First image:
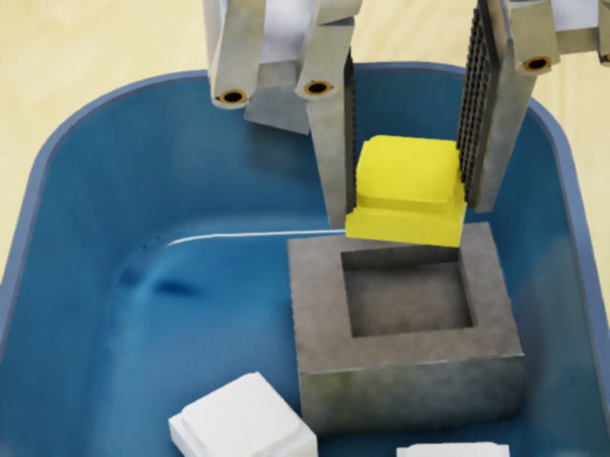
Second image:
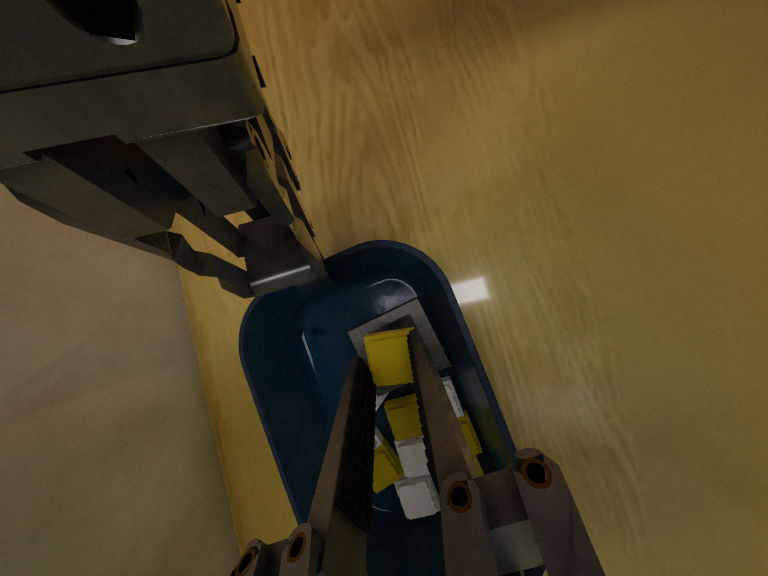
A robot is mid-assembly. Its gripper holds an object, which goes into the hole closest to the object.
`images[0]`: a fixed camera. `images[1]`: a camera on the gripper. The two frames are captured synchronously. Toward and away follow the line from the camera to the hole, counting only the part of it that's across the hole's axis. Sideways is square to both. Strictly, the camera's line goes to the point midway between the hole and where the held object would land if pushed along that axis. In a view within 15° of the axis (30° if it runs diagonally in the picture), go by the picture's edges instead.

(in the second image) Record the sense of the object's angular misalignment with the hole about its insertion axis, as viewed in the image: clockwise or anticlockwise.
clockwise
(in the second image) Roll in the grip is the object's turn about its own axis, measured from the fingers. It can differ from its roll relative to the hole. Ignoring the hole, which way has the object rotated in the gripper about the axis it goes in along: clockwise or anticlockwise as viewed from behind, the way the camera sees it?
clockwise
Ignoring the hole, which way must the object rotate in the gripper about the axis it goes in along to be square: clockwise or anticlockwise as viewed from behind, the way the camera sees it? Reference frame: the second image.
anticlockwise
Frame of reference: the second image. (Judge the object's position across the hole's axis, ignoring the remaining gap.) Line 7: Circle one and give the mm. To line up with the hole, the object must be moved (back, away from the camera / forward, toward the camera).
Back, away from the camera, 2 mm
